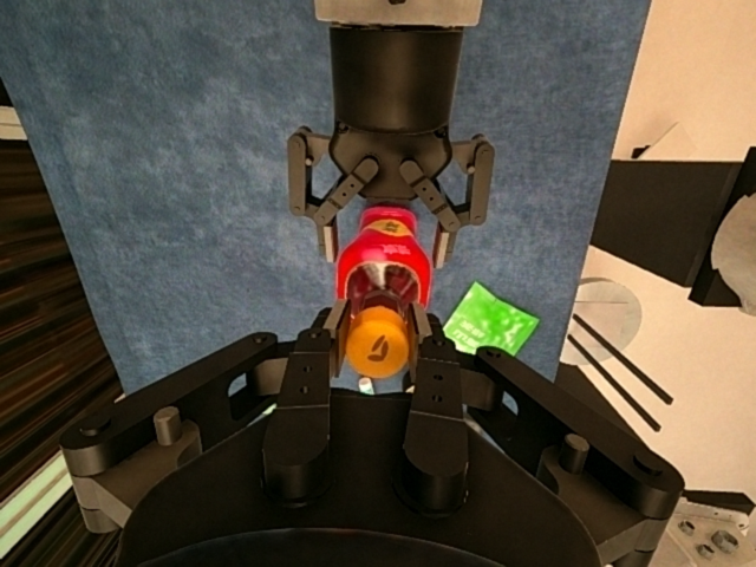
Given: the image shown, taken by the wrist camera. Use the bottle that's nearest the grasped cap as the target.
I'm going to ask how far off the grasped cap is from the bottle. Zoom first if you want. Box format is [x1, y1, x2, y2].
[330, 270, 450, 390]
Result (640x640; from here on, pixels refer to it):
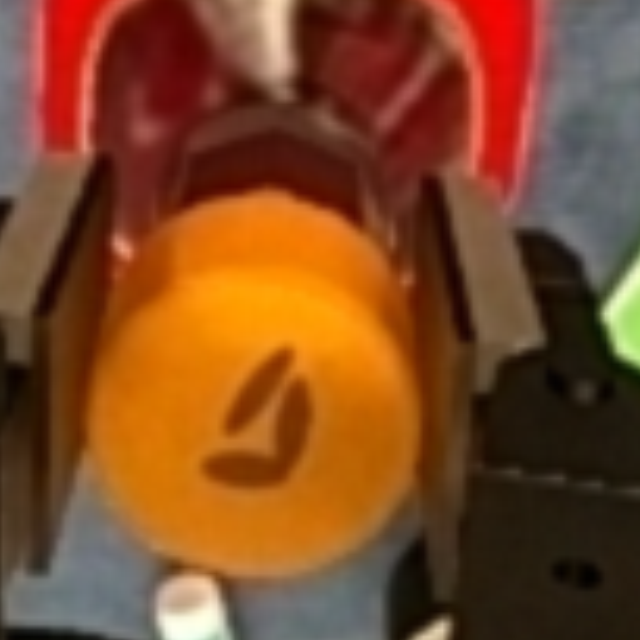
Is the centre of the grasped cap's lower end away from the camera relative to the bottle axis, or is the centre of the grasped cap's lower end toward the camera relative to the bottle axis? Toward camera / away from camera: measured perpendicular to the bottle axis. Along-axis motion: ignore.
Away
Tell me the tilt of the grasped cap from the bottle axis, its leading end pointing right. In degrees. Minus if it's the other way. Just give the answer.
-1
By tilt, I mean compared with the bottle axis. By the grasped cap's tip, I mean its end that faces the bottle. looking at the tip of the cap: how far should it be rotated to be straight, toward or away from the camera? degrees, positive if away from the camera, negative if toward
-6°
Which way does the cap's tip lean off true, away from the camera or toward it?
Away
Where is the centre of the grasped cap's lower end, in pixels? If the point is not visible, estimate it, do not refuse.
(258, 342)
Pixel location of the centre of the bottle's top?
(265, 302)
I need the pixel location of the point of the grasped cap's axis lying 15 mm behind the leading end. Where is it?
(254, 415)
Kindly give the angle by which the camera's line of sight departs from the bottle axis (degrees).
30°
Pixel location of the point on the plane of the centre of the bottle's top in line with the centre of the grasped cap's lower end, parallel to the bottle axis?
(260, 319)
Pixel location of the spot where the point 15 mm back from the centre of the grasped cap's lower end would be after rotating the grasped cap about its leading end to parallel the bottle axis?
(249, 431)
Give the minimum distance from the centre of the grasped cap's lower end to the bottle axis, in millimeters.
2.0 mm
